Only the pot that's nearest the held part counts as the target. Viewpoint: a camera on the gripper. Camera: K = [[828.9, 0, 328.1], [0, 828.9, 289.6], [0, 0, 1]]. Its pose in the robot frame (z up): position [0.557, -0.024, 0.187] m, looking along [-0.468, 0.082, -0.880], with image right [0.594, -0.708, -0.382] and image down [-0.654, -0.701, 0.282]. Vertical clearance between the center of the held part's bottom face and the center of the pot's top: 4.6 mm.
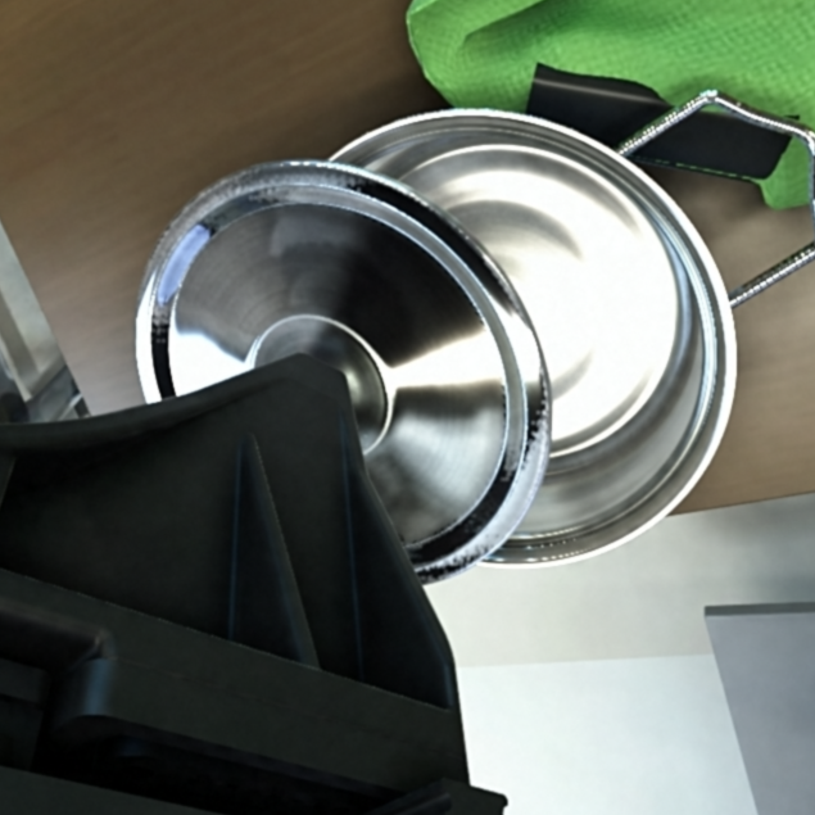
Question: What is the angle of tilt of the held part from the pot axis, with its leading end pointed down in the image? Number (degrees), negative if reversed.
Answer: -1
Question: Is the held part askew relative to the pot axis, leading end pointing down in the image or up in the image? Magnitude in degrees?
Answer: 1° up
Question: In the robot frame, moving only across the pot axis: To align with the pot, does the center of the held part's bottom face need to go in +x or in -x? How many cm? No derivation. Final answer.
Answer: 2.7 cm +x
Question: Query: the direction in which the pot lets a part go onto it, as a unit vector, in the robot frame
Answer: [0.00, 0.00, -1.00]
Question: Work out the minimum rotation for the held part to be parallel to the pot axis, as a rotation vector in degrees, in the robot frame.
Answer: [2, 3, 0]
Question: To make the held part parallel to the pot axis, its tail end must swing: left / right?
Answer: right
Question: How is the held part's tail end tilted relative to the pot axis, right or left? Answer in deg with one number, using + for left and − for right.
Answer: 4
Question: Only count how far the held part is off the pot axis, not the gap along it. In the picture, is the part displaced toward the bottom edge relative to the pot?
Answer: Yes
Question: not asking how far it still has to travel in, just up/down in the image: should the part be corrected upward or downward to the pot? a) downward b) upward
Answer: b
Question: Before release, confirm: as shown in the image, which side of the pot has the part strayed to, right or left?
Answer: Left
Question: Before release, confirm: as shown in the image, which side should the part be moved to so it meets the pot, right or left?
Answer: Right
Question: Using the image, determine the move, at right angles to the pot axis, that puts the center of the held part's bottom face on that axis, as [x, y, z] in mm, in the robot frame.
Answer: [26.7, -16.6, 0.0]
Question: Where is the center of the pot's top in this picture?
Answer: (467, 355)
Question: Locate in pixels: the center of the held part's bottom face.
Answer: (324, 384)
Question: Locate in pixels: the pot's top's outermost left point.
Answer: (251, 323)
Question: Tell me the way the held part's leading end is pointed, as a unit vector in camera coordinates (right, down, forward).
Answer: [0.44, -0.30, 0.85]
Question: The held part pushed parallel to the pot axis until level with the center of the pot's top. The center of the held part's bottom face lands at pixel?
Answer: (332, 376)
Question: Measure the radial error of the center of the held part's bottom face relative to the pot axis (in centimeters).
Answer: 3.1
